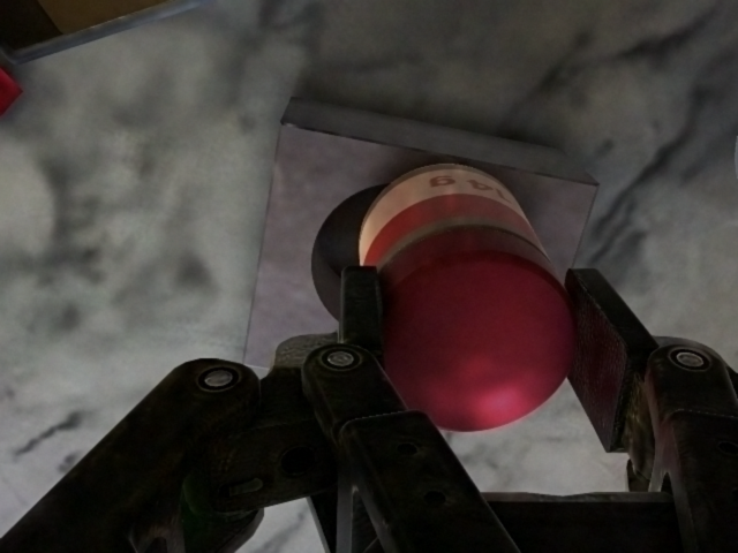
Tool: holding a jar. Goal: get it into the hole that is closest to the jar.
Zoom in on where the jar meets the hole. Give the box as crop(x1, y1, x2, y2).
crop(190, 0, 650, 460)
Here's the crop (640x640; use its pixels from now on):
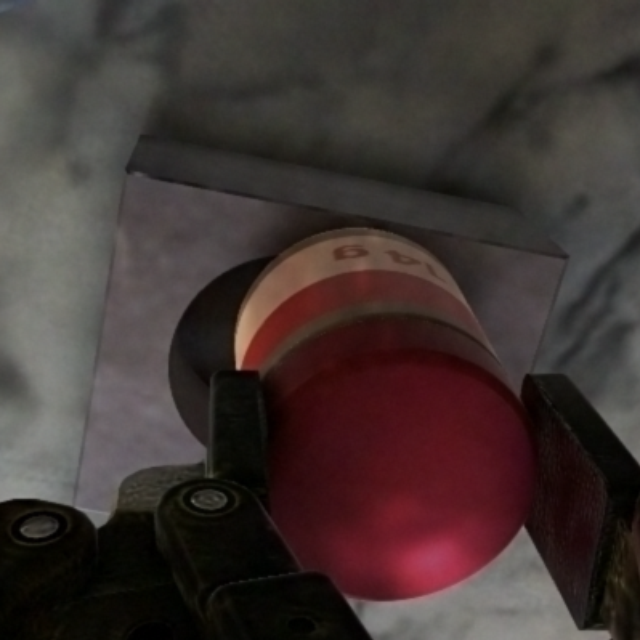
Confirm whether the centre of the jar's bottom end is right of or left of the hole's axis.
Right
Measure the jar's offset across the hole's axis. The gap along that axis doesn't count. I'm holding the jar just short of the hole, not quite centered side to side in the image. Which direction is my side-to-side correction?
Leftward.
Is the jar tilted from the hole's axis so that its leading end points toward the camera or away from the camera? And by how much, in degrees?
Toward, 6 degrees
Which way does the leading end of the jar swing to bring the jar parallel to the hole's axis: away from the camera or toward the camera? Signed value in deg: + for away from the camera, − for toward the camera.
6
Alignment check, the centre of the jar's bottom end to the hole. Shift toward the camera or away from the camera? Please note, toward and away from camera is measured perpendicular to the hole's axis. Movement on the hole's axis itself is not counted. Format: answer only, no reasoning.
Away
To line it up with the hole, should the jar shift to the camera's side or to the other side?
the other side
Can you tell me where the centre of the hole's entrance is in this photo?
(286, 369)
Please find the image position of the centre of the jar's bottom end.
(349, 333)
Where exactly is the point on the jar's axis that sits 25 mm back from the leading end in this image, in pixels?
(367, 396)
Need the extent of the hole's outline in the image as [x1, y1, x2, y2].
[169, 255, 402, 474]
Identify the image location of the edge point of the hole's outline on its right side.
(402, 343)
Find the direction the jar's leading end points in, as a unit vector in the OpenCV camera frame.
[-0.04, -0.46, 0.89]
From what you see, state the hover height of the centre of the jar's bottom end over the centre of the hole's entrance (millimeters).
2.9 mm
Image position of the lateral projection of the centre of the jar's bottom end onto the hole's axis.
(286, 375)
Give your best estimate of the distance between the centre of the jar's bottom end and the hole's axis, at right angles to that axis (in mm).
14.4 mm
